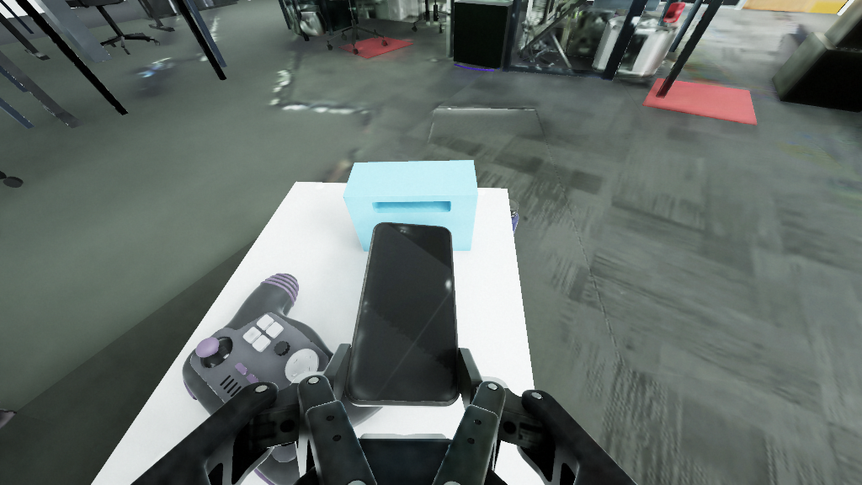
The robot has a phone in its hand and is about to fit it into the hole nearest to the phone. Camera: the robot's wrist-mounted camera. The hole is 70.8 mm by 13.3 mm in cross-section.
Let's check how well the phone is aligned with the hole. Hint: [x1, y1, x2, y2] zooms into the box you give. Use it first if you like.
[200, 130, 550, 480]
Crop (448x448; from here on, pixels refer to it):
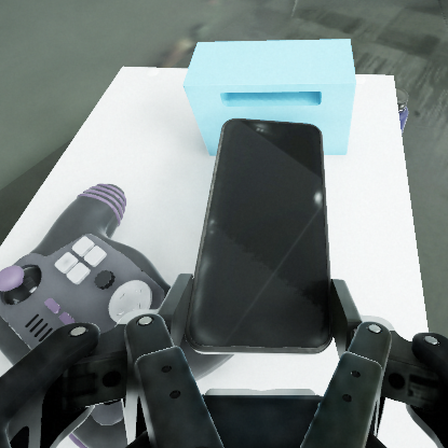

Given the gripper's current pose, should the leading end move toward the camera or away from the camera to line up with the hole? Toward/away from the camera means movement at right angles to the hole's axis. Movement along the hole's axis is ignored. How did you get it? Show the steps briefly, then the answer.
Leading end at (273, 124), hole at (271, 99)
Gap along the axis ≈ 17.0 mm
Pushed straight in, it lands at (274, 107)
Its miss has a component of 7.6 px away from the camera
Scale that way ≈ 1.02 px/mm
Offset = 7.6 / 1.02 = 7.5 mm
Final answer: toward

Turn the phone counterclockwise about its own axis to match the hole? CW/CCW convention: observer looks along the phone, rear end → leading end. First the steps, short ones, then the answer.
Across its leading end, its midline runs from (231, 121) to (314, 127)
Matched to the hole, that would run from (231, 125) to (314, 123)
So it's rolled about 8° clockwise
Final answer: yes

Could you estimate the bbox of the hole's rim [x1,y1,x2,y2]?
[219, 91, 321, 106]

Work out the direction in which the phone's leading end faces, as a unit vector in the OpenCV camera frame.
[0.00, -0.78, 0.62]
